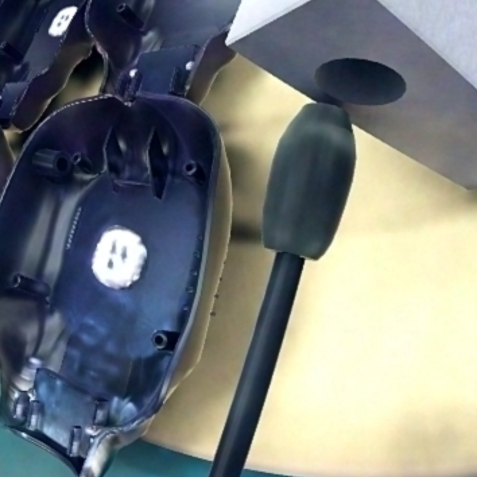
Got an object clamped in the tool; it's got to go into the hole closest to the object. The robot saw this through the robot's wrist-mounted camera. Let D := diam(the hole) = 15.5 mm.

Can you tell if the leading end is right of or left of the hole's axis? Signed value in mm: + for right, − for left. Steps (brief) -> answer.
Leading end at (325, 113), hole at (360, 84)
Gap along the axis ≈ 1.7 mm
Pushed straight in, it lands at (327, 105)
Its miss has a component of 27.5 px left
Scale that way ≈ 5.6 px/mm
Offset = 27.5 / 5.6 = 4.9 mm
Answer: -4.9
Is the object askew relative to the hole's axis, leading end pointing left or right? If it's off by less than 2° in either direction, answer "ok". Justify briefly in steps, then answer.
Leading end at (325, 113)
50 mm back along its center line: (258, 381)
If it were straight, that would be at (259, 383)
The difference has a component of 1.9 px left
At about 6.44 px/mm, that's 1.9 / 6.44 = 0.3 mm
Its rear end leans asin(0.3 / 50) = 0° that way
Answer: ok
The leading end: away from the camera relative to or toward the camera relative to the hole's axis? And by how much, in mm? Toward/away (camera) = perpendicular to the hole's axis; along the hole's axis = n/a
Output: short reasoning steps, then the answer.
Leading end at (325, 113), hole at (360, 84)
Gap along the axis ≈ 1.7 mm
Pushed straight in, it lands at (327, 105)
Its miss has a component of 27.2 px away from the camera
Scale that way ≈ 2.58 px/mm
Offset = 27.2 / 2.58 = 10.5 mm
Answer: away, 10.5 mm
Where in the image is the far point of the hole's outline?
(354, 104)
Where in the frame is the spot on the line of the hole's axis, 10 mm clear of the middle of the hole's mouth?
(350, 138)
